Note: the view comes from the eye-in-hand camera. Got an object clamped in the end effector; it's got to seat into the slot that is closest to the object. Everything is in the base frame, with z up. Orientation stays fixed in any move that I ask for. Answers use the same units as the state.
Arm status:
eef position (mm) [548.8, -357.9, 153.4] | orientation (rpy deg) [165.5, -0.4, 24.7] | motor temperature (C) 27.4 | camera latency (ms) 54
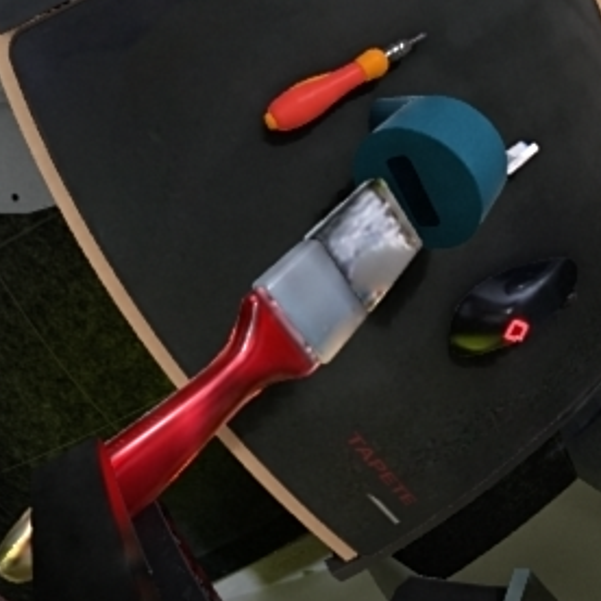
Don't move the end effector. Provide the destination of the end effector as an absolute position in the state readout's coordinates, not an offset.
[548.8, -357.9, 153.4]
